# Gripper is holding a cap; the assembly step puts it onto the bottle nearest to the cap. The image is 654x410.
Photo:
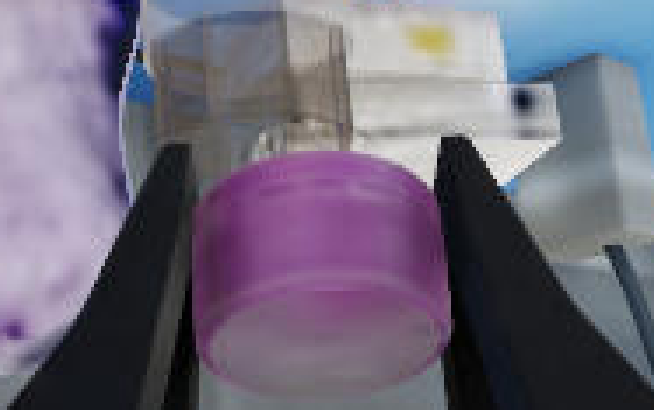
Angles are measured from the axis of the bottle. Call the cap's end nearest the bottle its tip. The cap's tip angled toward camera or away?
away
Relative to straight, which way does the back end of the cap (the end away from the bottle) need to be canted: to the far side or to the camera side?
Far side
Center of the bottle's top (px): (256, 147)
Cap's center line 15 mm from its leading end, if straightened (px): (327, 347)
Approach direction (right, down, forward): [-0.09, -0.96, 0.28]
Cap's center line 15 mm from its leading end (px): (323, 333)
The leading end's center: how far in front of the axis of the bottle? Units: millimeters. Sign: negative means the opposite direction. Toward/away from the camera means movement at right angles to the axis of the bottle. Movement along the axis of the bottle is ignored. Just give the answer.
-3.3
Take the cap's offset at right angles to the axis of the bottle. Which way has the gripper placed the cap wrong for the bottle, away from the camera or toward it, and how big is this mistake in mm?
Away from the camera, 3.3 mm.
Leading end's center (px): (315, 224)
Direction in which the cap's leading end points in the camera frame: [-0.05, -0.82, 0.58]
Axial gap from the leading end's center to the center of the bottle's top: 9.4 mm
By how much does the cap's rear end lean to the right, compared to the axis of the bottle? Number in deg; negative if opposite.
-2
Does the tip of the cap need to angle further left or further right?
Further left
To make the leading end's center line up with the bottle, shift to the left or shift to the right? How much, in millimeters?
Left, 6.1 mm
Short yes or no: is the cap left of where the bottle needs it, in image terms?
No
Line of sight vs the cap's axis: 56°
